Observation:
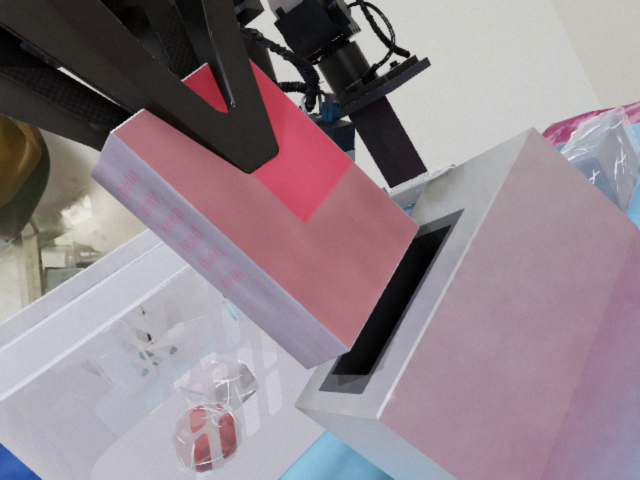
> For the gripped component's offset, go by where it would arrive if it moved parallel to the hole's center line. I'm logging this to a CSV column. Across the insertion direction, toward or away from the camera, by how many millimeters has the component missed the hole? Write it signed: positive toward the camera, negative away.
7.4
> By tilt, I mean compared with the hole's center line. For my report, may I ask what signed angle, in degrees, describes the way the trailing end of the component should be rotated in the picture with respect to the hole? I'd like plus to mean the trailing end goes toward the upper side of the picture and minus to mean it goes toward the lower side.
-4.4°
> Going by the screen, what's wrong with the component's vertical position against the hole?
It's low
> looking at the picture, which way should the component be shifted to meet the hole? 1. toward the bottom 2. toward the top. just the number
2
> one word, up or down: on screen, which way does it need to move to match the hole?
up
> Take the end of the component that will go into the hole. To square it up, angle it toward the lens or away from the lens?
Away from the lens
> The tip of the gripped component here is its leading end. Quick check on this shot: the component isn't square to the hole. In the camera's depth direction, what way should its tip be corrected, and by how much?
Away from the camera, 2.8°
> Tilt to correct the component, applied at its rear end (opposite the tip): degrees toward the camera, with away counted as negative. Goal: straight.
2.8°
